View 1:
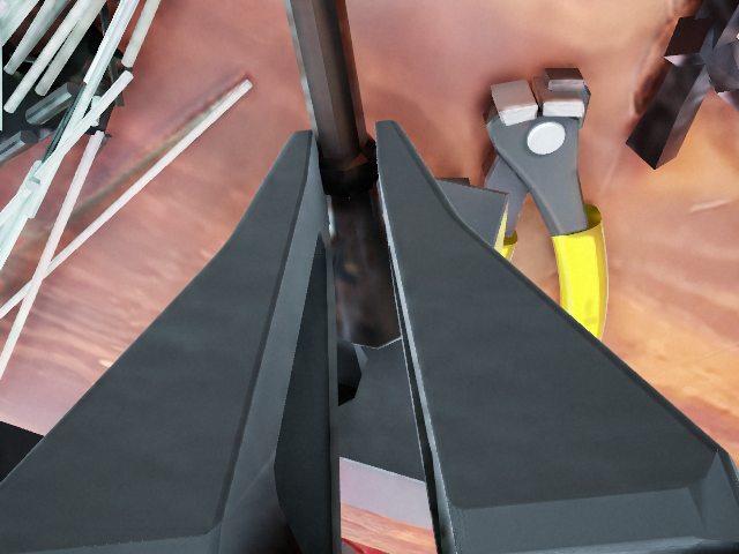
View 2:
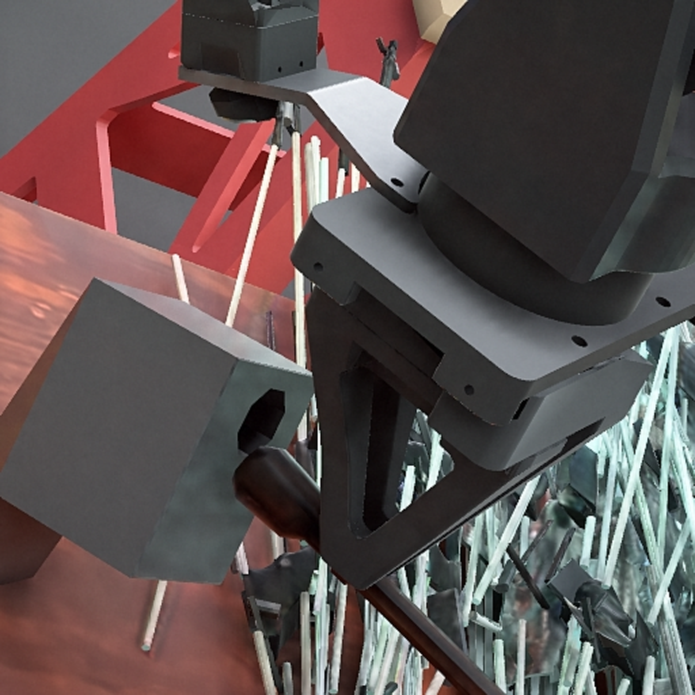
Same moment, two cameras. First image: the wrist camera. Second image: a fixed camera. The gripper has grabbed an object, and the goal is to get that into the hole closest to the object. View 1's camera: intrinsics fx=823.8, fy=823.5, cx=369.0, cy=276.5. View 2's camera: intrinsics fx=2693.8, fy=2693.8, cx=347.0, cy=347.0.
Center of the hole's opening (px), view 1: (312, 365)
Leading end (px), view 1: (376, 322)
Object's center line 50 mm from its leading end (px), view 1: (331, 92)
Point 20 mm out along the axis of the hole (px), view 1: (295, 324)
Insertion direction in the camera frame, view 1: [0.08, 0.44, 0.89]
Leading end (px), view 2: (249, 462)
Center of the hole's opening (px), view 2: (261, 423)
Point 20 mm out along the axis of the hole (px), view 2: (321, 457)
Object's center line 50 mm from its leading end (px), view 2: (386, 598)
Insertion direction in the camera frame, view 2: [-0.79, -0.43, 0.44]
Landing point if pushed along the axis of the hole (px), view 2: (227, 450)
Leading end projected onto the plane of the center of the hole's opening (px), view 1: (379, 337)
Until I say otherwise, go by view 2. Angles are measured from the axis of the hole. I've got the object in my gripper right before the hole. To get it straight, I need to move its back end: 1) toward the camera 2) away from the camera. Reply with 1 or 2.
1
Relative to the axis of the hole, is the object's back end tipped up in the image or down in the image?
Down
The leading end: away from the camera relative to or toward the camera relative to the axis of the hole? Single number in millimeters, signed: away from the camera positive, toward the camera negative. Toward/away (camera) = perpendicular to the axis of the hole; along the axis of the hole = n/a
-8.9
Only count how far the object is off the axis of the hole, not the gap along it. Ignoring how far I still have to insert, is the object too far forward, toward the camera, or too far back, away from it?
It's too far forward.
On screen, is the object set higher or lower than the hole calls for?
lower
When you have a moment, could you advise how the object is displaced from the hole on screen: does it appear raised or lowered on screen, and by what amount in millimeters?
Lowered, 10.4 mm
